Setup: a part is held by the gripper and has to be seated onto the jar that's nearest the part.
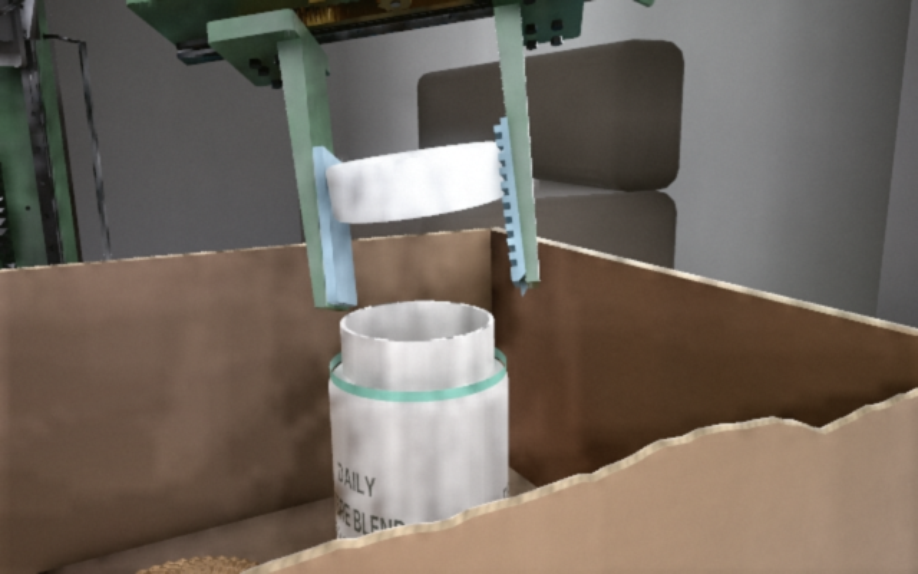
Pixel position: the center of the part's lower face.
(420, 207)
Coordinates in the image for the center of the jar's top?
(417, 319)
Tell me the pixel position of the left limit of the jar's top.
(339, 321)
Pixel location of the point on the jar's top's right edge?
(494, 317)
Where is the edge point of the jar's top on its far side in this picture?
(417, 300)
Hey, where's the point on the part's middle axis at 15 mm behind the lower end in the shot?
(412, 156)
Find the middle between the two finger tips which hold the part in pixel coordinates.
(431, 294)
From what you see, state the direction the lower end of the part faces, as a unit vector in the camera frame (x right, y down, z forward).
[0.14, 0.97, 0.22]
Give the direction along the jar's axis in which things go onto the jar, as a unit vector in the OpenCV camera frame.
[0.01, 0.97, 0.22]
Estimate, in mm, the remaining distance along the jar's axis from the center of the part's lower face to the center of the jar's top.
29.5 mm
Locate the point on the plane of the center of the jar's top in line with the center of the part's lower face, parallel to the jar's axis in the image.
(423, 304)
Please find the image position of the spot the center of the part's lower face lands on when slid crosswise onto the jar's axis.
(414, 214)
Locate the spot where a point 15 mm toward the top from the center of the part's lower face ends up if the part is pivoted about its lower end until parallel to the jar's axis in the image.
(419, 155)
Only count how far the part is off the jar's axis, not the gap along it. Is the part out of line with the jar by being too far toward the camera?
No
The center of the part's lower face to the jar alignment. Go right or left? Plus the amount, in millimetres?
Left, 1.8 mm
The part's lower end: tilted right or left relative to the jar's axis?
Right
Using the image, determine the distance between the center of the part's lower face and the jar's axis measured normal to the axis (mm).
16.5 mm
